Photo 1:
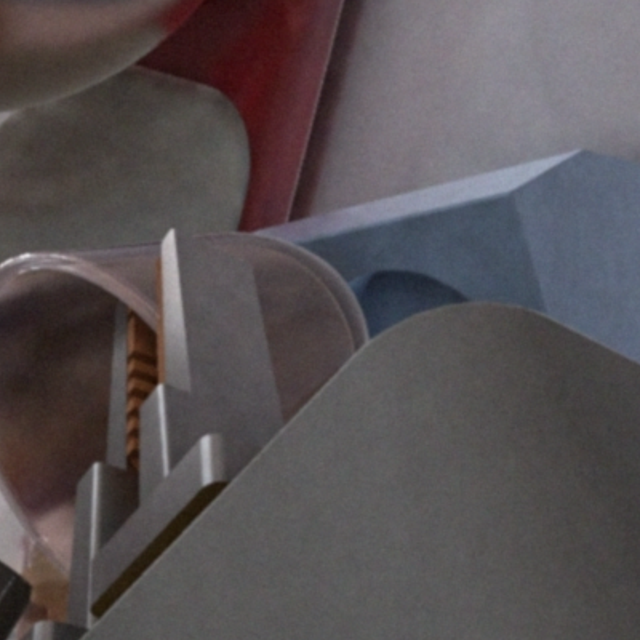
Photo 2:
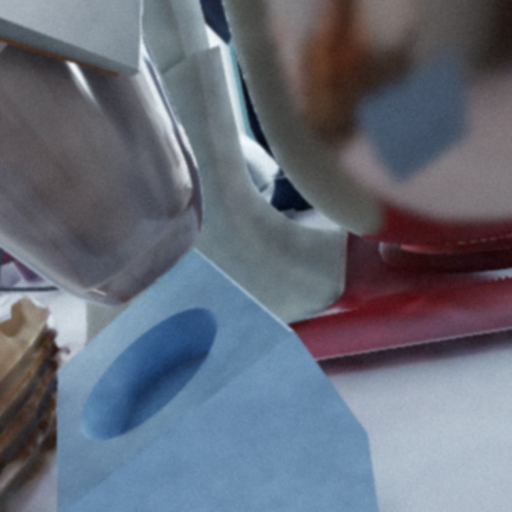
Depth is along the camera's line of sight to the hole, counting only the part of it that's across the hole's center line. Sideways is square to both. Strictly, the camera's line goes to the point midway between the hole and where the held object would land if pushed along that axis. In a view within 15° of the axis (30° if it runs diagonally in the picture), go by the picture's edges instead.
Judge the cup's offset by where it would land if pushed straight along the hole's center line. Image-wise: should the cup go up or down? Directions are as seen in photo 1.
Down
